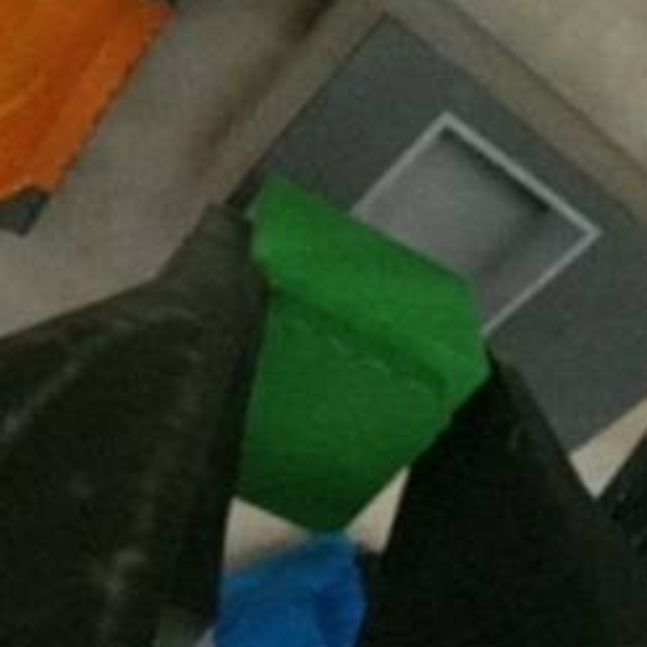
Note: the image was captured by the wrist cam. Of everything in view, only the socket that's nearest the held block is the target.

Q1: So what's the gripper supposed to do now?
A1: Tilt the held block's rear end 5.3 degrees away from the viewer, pivoting on its leading end. Roll it 6.3 degrees clockwise, as seen from its rear end. Shift the held block 20.5 mm to the right and 5.7 mm away from the viewer. Then push it straight in.
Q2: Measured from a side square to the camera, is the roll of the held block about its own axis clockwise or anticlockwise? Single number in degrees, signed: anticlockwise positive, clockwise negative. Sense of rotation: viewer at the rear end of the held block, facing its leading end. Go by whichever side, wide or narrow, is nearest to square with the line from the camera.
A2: -25.7
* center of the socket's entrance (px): [450, 249]
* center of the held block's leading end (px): [309, 313]
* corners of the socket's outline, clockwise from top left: [448, 122], [588, 234], [450, 354], [311, 264]
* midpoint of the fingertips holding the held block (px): [286, 394]
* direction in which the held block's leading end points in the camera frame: [0.04, -0.47, 0.88]
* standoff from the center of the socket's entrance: 22.3 mm
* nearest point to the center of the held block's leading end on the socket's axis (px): [462, 342]
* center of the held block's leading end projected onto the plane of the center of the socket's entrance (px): [319, 222]
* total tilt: 5.3 degrees
